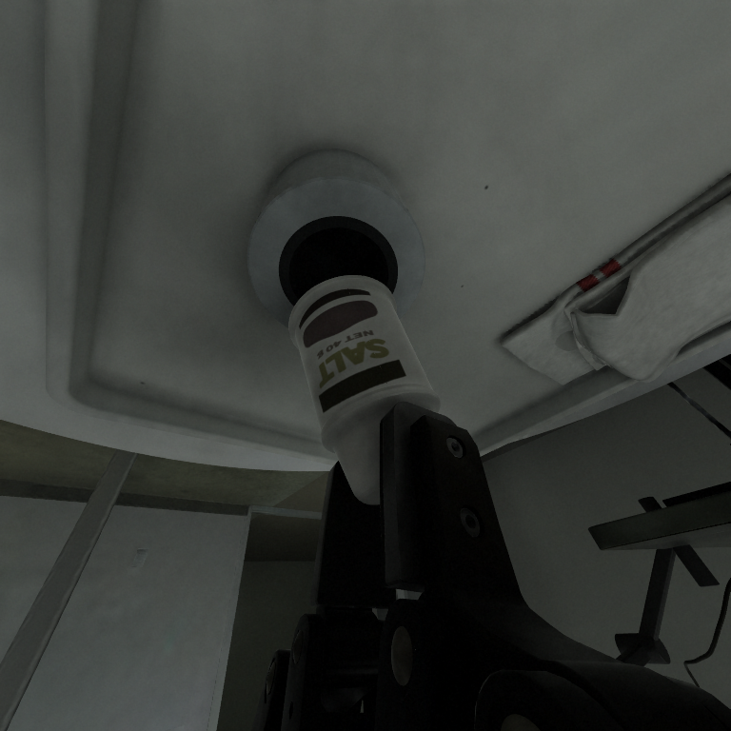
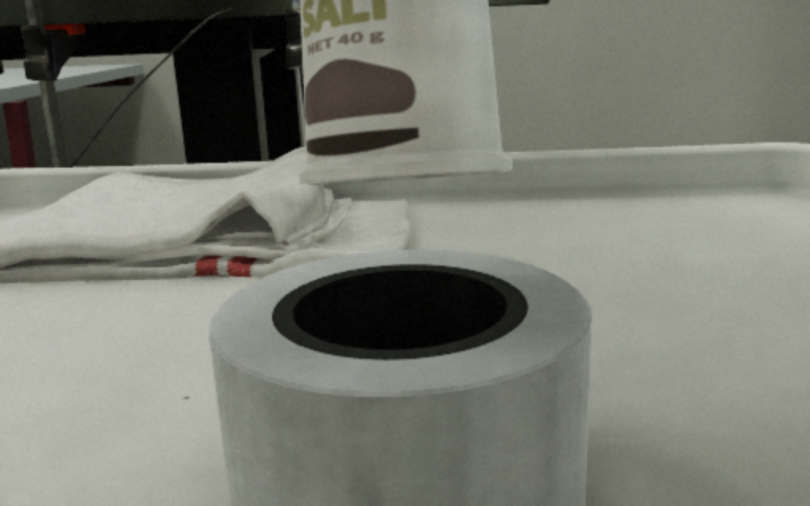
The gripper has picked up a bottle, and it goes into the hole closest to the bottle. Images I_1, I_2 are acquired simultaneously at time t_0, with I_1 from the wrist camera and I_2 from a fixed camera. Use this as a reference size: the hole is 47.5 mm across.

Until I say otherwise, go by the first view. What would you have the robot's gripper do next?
Swing the bottle's tail end 12 degrees left and 6 degrees closer to the camera, pivoting on its leading end. Shift the bottle 3.4 mm closer to the camera. Then slide it straight in.
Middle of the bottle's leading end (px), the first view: x=344, y=321
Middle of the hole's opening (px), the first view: x=339, y=279
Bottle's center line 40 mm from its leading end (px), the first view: x=373, y=401
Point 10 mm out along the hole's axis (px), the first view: x=340, y=290
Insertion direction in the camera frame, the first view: [-0.10, -0.74, 0.67]
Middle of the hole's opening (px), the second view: x=399, y=304
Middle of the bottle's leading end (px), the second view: x=405, y=178
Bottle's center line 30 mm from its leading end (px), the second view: x=396, y=36
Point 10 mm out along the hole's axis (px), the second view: x=398, y=262
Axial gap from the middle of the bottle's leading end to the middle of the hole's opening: 28.3 mm
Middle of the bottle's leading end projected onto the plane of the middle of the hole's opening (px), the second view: x=410, y=300
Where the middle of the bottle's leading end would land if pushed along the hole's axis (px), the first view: x=341, y=285
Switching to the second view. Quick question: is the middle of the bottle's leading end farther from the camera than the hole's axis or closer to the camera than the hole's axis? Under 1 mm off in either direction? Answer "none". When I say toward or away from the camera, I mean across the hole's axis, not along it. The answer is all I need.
Farther
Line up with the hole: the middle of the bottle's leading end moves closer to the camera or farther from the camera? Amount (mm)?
Closer, 2.4 mm
